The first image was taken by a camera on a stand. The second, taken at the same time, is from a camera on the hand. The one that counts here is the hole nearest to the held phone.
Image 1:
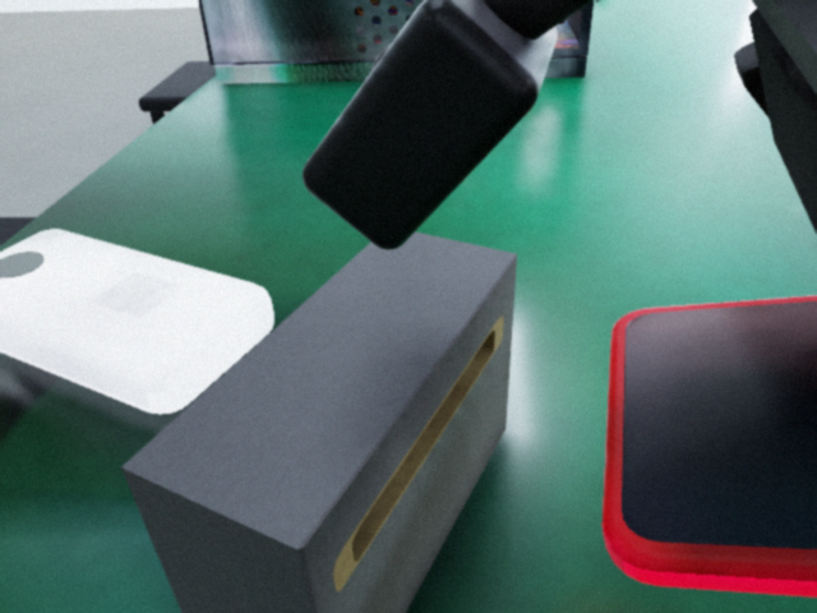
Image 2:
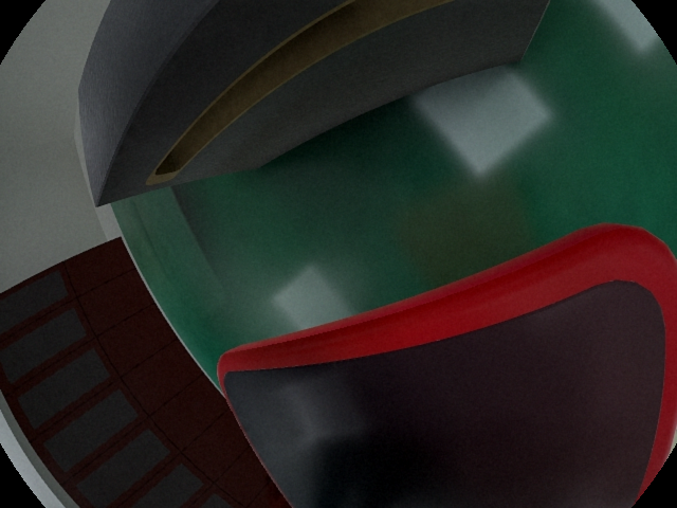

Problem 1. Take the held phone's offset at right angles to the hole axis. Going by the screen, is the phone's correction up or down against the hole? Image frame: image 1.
The correction is down on the screen.
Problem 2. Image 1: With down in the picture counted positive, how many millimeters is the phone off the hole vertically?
-14.7 mm
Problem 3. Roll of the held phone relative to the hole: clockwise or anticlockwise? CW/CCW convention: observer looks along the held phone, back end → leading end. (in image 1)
Anticlockwise
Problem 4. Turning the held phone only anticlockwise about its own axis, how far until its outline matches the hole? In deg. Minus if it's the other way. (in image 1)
-2
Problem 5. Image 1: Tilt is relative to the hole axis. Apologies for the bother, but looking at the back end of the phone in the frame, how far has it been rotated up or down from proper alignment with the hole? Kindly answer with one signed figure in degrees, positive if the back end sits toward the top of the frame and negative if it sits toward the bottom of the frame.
+18°
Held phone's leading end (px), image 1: (608, 420)
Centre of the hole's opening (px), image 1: (436, 427)
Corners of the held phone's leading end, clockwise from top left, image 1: (610, 318), (613, 341), (604, 564), (599, 537)
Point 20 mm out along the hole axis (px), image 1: (507, 451)
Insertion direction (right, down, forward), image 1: [-0.89, -0.24, 0.40]
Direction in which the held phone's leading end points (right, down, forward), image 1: [-0.92, 0.08, 0.37]
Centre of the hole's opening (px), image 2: (252, 88)
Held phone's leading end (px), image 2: (338, 321)
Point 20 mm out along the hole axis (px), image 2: (286, 182)
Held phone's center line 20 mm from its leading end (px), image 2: (387, 436)
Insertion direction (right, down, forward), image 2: [-0.34, -0.92, -0.21]
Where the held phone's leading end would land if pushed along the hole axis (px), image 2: (237, 46)
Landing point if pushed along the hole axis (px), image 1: (450, 373)
